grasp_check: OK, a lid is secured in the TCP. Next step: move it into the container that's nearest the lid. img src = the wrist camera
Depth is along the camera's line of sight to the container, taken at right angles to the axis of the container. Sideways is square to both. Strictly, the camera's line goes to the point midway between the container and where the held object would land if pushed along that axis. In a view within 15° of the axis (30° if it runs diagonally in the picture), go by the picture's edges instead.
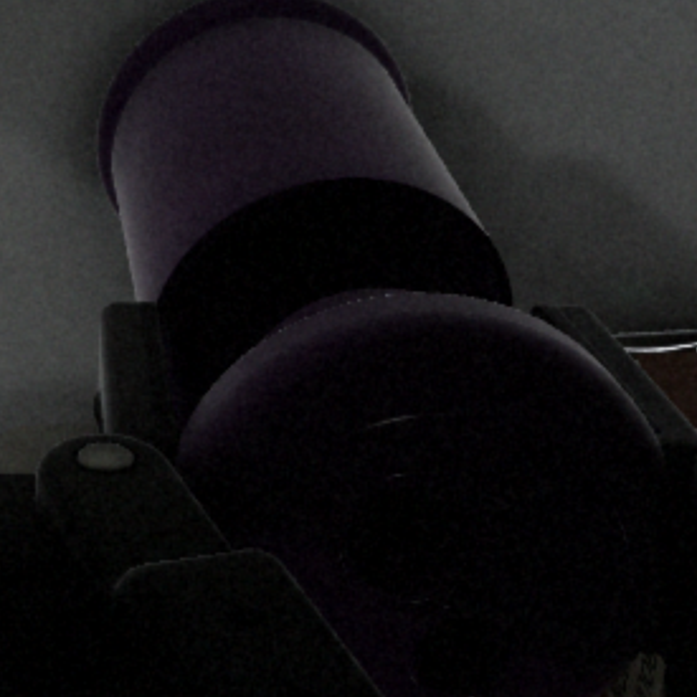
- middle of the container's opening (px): (331, 339)
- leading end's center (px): (370, 412)
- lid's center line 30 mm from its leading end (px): (433, 592)
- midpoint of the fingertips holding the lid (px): (336, 371)
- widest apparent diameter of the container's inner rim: 345 px
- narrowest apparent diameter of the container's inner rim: 276 px
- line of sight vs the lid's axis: 32 deg
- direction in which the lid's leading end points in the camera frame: [0.02, -0.34, 0.94]
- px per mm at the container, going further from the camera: 7.0
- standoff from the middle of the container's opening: 16.1 mm
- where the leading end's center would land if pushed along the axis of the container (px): (336, 326)
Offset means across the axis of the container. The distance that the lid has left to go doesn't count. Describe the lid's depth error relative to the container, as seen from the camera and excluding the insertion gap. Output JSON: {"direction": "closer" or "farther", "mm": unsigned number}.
{"direction": "closer", "mm": 1.6}
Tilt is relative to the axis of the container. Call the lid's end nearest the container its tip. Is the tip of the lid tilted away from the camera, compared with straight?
Yes
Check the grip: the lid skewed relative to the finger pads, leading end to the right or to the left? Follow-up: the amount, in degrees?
0 deg
